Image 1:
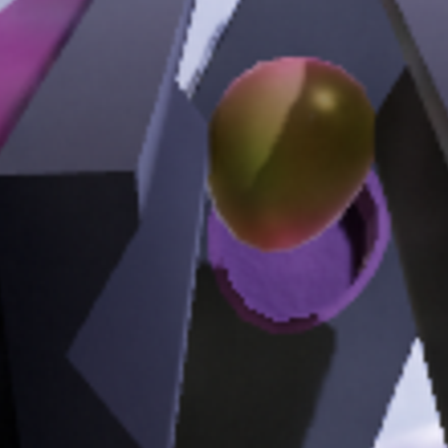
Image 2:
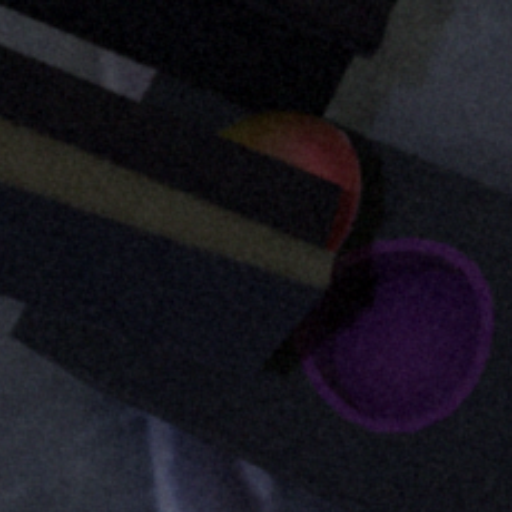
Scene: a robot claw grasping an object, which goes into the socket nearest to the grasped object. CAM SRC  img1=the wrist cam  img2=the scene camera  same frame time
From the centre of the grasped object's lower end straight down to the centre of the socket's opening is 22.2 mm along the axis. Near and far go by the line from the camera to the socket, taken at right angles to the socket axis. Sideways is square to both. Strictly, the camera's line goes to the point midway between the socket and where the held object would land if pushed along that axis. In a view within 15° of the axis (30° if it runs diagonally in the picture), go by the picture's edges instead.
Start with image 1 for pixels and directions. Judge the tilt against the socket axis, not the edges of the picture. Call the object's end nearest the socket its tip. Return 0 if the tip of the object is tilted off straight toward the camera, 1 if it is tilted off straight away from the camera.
1
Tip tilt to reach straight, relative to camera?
8° toward the camera.
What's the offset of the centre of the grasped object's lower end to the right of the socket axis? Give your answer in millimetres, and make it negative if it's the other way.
-5.0
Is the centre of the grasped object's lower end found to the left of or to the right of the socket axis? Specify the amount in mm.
5.0 mm left
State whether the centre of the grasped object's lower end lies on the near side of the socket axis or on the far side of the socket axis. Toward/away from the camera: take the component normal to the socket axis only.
Near side
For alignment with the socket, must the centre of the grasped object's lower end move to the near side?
No
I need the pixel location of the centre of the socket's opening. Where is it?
[299, 234]
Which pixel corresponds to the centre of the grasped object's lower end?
[287, 159]
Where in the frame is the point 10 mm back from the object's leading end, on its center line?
[306, 134]
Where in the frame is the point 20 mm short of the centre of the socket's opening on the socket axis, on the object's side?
[336, 170]
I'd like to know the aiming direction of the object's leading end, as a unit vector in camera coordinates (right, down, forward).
[-0.16, 0.13, 0.98]
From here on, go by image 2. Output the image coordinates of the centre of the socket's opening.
[390, 334]
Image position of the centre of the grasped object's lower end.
[291, 203]
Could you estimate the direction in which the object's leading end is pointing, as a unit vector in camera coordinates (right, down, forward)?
[0.55, 0.32, 0.77]
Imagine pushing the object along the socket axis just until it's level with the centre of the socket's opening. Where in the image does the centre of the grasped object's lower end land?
[397, 284]
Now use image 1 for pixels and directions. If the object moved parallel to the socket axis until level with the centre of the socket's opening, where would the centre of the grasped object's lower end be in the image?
[252, 233]
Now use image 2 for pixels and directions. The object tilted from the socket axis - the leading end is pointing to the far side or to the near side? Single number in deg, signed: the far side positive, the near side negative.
-8
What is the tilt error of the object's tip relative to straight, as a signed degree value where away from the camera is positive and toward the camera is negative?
-8°
